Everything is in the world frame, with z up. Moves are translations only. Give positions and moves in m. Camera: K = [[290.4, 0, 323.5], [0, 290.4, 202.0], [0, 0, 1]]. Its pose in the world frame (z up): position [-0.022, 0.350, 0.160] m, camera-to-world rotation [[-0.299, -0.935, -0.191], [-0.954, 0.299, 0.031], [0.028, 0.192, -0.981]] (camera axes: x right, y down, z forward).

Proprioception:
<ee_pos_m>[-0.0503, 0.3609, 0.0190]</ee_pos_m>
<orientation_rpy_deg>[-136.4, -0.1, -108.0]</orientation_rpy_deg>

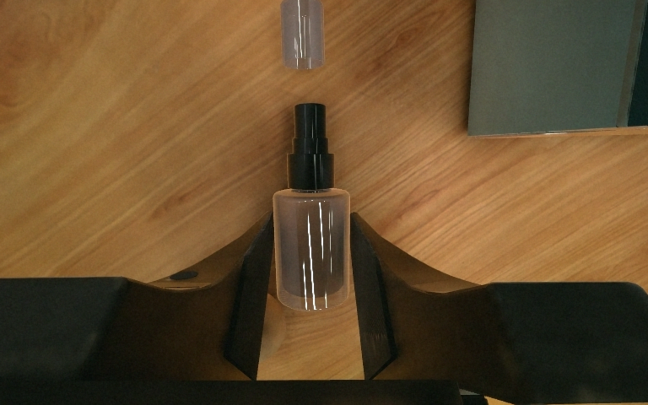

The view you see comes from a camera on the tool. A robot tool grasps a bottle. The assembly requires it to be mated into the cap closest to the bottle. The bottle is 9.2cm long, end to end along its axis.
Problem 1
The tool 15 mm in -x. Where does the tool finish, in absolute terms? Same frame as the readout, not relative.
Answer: [-0.0653, 0.3609, 0.0190]
